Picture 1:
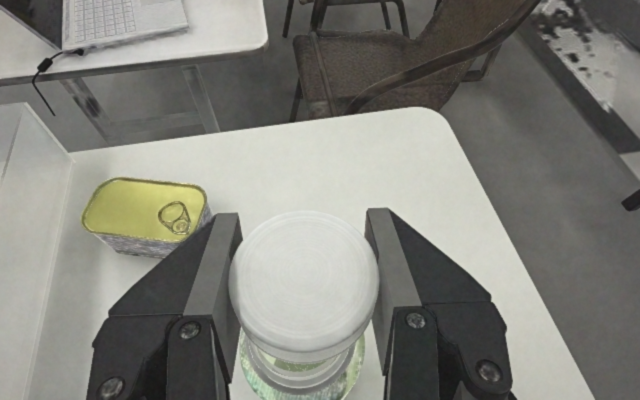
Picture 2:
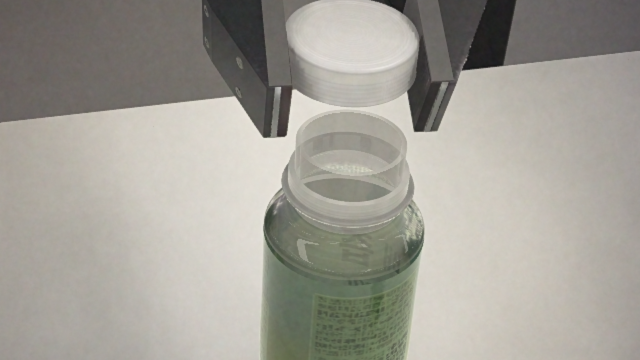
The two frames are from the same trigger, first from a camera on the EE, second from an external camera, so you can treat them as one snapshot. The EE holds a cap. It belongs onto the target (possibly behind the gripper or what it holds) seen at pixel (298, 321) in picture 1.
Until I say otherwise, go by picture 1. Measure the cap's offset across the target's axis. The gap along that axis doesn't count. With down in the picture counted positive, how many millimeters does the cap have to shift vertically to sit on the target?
2.2 mm
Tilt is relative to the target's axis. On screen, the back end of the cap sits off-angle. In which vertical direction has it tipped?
Up
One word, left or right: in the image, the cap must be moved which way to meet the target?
left
